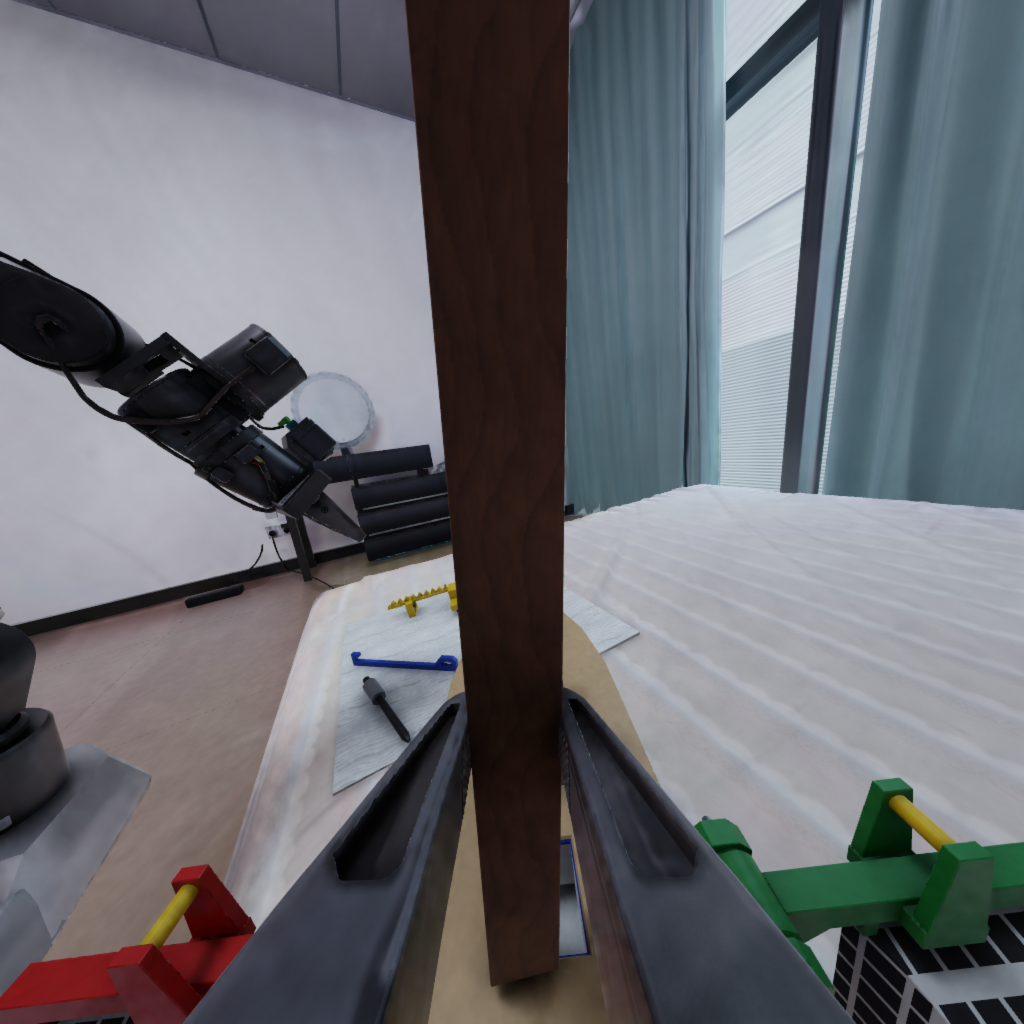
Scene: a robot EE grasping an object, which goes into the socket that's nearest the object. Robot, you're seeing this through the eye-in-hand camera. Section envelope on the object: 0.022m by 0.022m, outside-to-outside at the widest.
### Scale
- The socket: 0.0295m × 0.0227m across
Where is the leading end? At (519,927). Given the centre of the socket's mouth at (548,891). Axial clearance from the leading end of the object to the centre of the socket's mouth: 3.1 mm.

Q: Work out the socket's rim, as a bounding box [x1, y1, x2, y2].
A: [515, 835, 590, 962]
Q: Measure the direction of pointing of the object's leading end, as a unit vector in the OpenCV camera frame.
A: [0.03, 0.97, 0.26]
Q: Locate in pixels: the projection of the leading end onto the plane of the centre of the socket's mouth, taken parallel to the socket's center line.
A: (520,933)
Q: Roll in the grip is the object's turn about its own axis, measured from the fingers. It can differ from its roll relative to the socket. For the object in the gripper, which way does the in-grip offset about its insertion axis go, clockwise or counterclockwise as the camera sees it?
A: counterclockwise
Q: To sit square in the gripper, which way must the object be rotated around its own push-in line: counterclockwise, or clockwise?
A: It must be rotated clockwise, by 8 degrees.
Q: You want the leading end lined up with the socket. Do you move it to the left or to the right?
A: right
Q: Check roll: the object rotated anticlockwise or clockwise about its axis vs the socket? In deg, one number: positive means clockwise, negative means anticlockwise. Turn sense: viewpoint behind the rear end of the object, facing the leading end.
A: -7
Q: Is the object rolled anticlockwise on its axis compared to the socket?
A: yes
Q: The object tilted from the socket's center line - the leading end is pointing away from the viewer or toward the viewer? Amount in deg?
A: away, 3°
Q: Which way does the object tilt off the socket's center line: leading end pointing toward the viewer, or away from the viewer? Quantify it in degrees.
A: away, 3°
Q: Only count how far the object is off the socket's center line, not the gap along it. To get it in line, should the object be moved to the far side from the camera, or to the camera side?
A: To the far side from the camera, 7.6 mm.
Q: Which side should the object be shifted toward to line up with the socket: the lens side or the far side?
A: the far side
